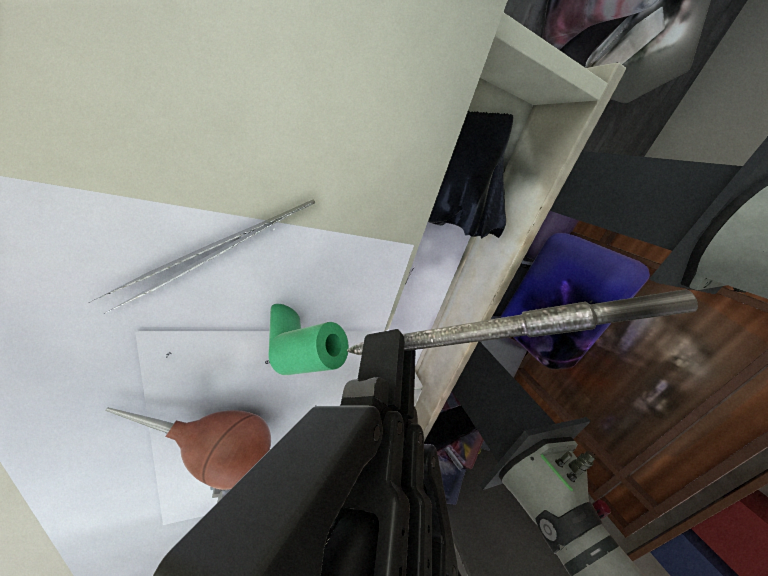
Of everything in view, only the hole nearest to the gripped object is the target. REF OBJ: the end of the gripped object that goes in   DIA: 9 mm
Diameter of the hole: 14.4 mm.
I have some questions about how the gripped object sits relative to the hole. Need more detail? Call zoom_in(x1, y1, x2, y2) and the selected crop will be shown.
zoom_in(270, 310, 370, 410)
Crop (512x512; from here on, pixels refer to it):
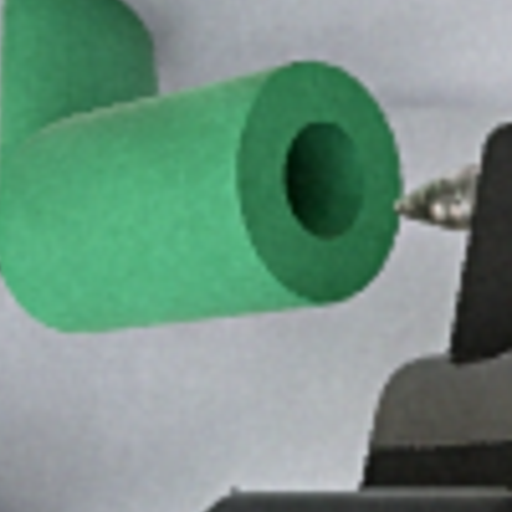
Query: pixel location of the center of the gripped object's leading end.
x=396, y=208
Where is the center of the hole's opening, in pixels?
x=325, y=179
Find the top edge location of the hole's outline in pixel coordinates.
x=318, y=120
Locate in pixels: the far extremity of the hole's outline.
x=364, y=173
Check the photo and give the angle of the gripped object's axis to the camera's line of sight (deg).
55°
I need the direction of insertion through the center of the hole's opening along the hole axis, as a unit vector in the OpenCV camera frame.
[-0.84, 0.24, 0.49]
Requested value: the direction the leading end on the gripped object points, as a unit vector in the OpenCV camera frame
[-0.88, 0.22, 0.41]
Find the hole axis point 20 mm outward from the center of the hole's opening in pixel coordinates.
x=452, y=156
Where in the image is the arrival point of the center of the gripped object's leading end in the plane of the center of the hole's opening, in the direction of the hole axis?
x=319, y=221
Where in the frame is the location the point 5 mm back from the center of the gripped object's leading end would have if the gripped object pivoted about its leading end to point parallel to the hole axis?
x=430, y=203
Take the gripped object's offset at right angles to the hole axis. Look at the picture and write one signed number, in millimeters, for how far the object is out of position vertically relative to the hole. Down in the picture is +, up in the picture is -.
+4.8 mm
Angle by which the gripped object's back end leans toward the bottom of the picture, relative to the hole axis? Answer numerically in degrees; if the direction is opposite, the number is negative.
+1
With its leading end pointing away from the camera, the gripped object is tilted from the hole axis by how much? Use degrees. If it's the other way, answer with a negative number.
-5
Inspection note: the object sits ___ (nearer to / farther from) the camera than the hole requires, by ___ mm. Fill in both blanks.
Nearer to, 2.0 mm
